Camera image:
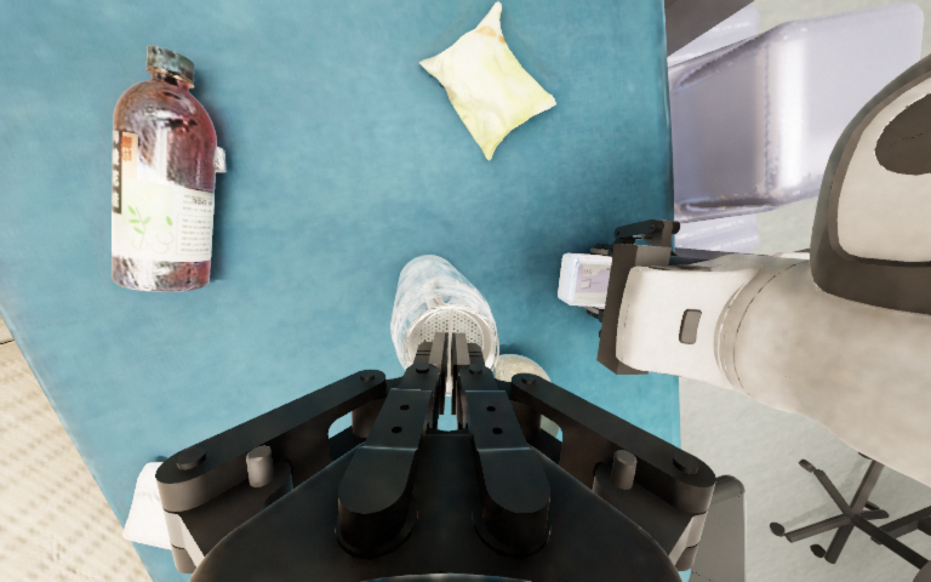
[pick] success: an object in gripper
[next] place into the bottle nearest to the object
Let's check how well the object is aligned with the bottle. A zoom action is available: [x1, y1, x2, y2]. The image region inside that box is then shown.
[370, 240, 540, 410]
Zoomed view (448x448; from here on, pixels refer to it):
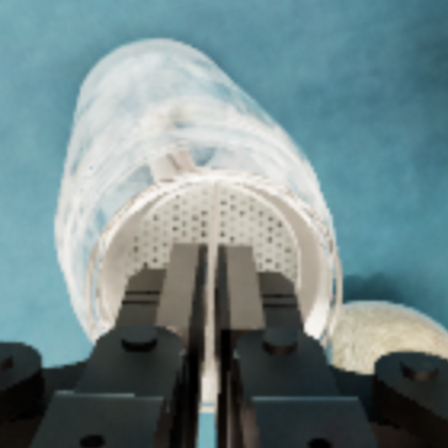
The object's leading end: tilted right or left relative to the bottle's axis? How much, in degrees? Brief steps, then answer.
Leading end at [212, 270]
10 mm back along its center line: [214, 287]
If it were straight, that would be at [218, 287]
The difference has a component of 3.4 px left
At about 5.0 px/mm, that's 3.4 / 5.0 = 0.7 mm
Its tail end leans asin(0.7 / 10) = 4° that way, so its leading end points right
=> right, 4°
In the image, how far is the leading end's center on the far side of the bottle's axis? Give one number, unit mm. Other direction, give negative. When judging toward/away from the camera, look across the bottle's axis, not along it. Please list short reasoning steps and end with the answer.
Leading end at [212, 270], bottle at [206, 267]
Gap along the axis ≈ 4.5 mm
Pushed straight in, it lands at [209, 262]
Its miss has a component of 2.8 px toward the camera
Scale that way ≈ 4.32 px/mm
Offset = 2.8 / 4.32 = 0.6 mm
=> -0.6
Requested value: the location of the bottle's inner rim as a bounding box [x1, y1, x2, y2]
[80, 146, 325, 379]
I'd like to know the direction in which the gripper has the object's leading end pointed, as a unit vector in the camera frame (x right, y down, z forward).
[-0.10, -0.19, 0.98]
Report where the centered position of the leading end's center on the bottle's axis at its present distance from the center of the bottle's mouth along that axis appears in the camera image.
[208, 274]
